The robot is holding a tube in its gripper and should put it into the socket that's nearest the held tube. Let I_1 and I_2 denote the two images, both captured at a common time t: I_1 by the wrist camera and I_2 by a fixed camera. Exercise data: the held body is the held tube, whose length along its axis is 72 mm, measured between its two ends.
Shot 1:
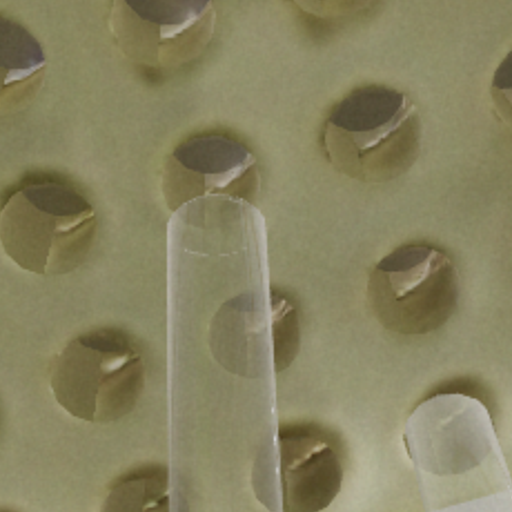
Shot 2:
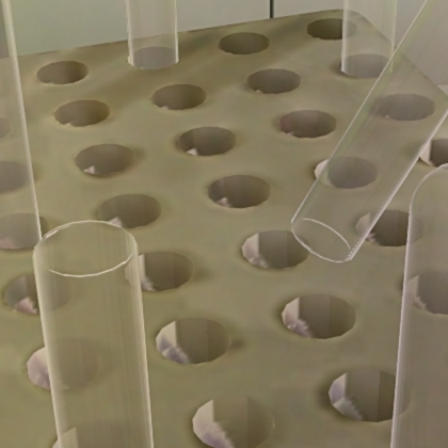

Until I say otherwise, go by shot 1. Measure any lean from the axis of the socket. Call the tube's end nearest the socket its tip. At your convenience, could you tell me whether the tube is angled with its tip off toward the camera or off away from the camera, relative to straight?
Toward
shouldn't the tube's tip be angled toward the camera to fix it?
no
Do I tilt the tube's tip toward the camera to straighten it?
No.
